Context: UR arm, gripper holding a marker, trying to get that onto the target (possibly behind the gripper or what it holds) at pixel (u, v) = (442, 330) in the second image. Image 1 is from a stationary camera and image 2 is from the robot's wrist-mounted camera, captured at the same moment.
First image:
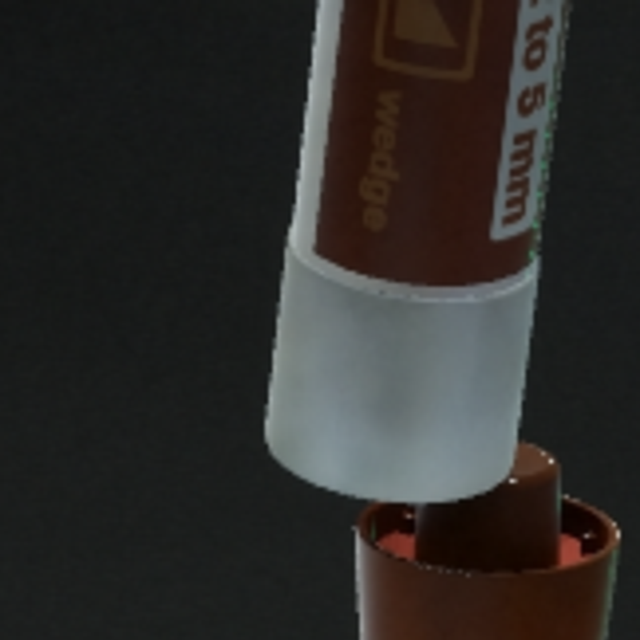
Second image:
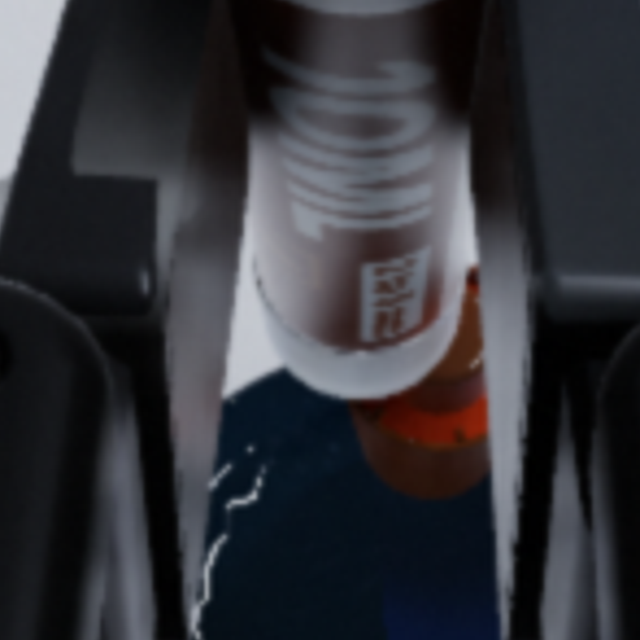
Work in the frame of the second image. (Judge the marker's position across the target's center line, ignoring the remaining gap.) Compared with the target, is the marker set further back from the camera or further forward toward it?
Further back

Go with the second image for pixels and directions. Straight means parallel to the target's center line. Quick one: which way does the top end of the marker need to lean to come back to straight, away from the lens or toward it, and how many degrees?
Away from the lens, 7°

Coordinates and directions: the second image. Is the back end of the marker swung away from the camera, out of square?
No

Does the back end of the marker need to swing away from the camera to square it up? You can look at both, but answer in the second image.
Yes

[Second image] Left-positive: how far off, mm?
8 mm

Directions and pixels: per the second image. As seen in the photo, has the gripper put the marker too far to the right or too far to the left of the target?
It has put it too far to the left.
